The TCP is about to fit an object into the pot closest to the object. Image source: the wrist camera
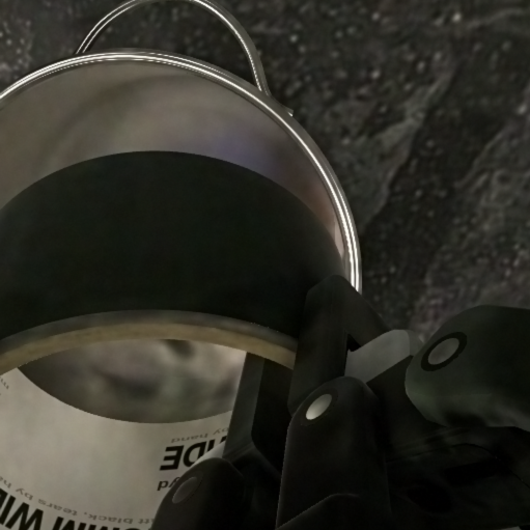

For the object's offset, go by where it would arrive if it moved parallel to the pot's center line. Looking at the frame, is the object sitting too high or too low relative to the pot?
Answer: Too low
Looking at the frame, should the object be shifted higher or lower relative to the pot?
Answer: Higher
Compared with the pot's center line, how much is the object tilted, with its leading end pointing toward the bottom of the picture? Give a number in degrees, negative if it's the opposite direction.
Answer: -23.0
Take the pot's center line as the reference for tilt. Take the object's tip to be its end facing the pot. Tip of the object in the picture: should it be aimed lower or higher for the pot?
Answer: lower
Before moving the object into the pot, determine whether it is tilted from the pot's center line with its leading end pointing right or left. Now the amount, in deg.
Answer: left, 11.9 degrees
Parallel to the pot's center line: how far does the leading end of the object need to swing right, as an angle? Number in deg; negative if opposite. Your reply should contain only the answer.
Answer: 11.9
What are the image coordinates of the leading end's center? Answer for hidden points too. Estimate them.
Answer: [164, 312]
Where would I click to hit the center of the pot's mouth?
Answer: [136, 277]
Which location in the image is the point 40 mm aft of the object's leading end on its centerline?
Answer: [155, 453]
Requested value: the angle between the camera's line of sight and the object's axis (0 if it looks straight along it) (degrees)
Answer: 41.7 degrees
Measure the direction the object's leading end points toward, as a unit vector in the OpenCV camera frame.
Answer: [-0.15, -0.55, 0.82]
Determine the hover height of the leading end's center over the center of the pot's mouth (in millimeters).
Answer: 26.0 mm
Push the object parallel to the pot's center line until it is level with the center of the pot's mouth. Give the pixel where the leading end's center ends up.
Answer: [192, 281]
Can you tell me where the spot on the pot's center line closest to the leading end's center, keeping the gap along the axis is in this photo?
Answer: [100, 308]
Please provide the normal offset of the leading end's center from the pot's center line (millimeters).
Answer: 15.6 mm
